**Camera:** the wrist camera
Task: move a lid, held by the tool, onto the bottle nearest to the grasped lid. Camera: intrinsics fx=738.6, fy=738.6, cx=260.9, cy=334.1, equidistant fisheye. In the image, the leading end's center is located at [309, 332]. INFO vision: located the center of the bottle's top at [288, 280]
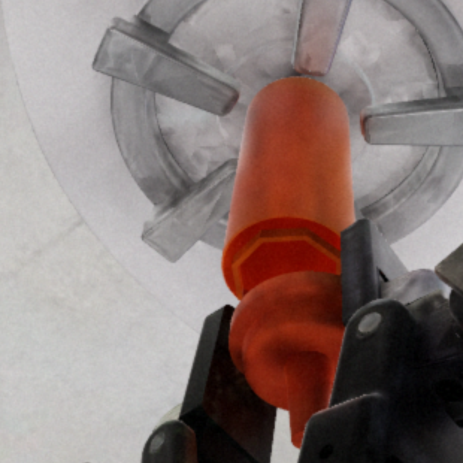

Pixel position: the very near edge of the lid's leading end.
[312, 267]
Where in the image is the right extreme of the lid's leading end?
[389, 335]
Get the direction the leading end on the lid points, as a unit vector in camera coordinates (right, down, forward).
[0.06, -0.65, 0.76]
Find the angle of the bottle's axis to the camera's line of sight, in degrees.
40°
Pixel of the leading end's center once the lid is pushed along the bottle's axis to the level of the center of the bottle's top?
[310, 257]
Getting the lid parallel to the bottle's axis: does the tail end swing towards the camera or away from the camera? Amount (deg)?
Away, 3°
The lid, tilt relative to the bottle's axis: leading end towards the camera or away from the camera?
Away
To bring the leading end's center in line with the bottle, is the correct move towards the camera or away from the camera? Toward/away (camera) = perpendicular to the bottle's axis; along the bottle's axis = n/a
Away
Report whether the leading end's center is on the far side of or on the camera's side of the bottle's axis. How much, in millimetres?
Camera's side, 7.5 mm
